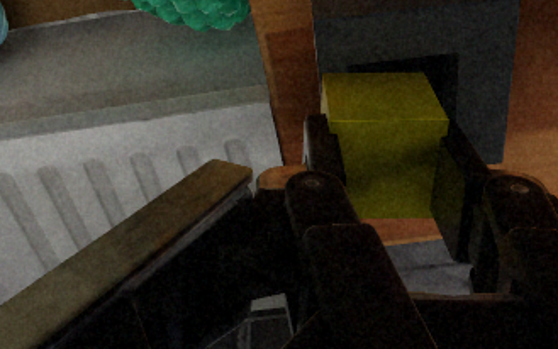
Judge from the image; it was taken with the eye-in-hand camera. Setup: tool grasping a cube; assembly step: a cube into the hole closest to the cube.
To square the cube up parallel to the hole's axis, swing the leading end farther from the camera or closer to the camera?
closer
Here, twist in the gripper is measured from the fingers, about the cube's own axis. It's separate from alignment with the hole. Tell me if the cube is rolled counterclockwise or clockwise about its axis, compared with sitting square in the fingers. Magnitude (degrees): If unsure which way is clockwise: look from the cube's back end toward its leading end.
counterclockwise, 2°
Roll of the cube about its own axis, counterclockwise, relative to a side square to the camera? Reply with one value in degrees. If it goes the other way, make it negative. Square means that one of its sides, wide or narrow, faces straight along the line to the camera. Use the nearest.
-18
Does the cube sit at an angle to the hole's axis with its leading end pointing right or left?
left
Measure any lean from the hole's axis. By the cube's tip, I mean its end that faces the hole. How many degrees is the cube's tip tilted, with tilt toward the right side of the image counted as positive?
-2°
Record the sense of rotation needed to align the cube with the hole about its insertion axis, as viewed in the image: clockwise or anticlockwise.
anticlockwise
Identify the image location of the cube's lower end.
(369, 118)
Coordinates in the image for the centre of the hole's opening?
(402, 104)
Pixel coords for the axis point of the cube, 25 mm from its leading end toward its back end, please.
(383, 164)
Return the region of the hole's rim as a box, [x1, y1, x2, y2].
[346, 52, 459, 151]
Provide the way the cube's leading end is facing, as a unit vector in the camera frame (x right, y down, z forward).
[0.00, -0.45, 0.89]
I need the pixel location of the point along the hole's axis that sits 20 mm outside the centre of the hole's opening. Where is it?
(416, 148)
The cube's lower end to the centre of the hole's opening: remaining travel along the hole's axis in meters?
0.003 m
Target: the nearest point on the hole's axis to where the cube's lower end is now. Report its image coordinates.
(404, 110)
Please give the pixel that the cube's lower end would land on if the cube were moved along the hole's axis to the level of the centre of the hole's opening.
(368, 112)
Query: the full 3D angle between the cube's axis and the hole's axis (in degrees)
9°
